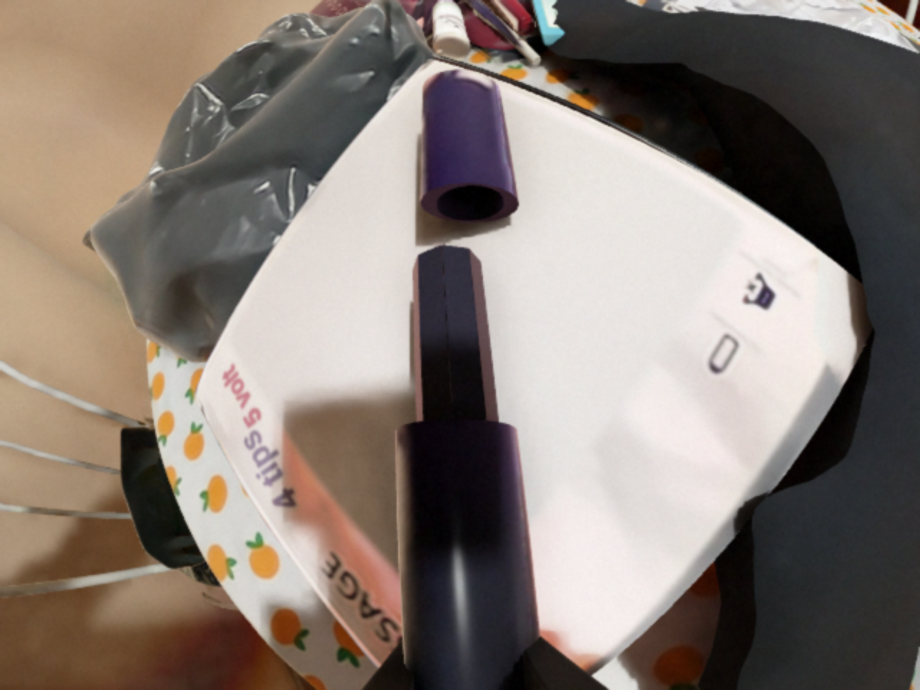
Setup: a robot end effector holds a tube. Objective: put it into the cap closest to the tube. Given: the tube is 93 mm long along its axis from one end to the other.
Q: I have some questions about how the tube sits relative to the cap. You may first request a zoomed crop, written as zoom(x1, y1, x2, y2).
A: zoom(230, 90, 660, 520)
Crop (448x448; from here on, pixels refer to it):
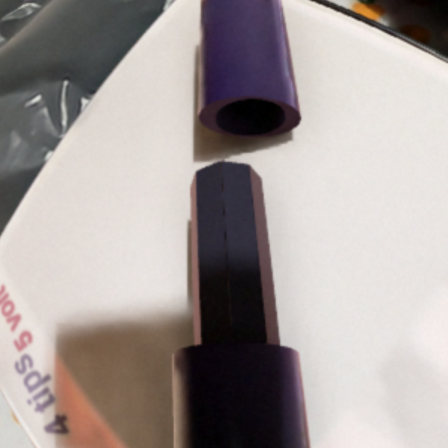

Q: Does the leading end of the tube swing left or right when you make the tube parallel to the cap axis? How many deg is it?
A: right, 2 deg

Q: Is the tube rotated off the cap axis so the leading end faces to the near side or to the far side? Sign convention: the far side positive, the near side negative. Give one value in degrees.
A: 12

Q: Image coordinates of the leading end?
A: [225, 182]

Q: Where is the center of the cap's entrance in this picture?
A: [250, 118]

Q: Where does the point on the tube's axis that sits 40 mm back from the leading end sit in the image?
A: [240, 395]

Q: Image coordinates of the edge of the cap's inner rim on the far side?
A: [250, 135]

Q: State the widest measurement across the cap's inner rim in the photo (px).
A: 71 px

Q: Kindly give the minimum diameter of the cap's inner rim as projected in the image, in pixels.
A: 37 px

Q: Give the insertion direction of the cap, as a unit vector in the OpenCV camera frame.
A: [-0.05, -0.97, 0.23]

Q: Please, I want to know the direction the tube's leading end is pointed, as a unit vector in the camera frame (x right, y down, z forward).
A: [-0.07, -0.90, 0.43]

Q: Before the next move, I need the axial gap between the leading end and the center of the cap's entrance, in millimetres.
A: 14.2 mm

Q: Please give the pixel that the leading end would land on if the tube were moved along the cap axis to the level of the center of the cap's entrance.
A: [223, 120]
